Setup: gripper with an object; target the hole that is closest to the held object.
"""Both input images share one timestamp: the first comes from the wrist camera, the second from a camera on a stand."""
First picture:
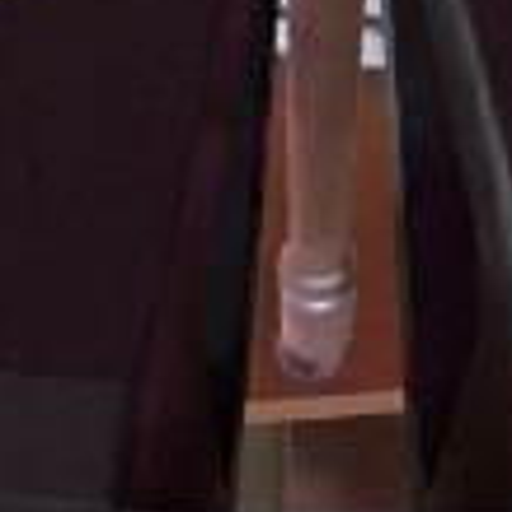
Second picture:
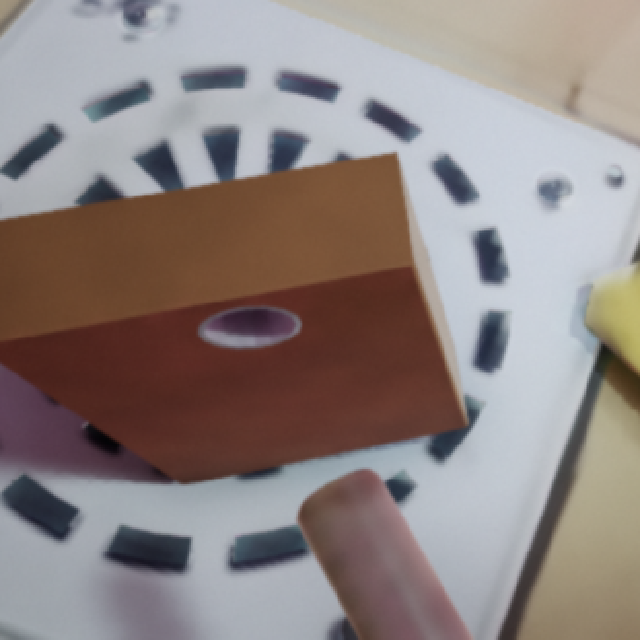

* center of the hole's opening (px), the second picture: (250, 328)
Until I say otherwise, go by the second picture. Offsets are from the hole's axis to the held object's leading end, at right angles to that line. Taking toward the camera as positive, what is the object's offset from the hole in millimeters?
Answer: 6.7 mm
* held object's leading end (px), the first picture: (316, 334)
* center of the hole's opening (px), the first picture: (308, 349)
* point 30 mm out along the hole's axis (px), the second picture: (267, 544)
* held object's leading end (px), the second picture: (335, 491)
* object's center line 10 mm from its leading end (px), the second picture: (373, 561)
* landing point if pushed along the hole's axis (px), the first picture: (260, 375)
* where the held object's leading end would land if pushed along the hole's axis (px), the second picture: (314, 301)
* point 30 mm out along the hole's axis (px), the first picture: (375, 299)
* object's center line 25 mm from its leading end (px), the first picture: (318, 282)
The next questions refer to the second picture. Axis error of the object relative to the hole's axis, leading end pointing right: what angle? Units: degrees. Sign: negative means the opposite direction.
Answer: -21
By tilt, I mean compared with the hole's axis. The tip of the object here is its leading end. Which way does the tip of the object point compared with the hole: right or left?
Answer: Left
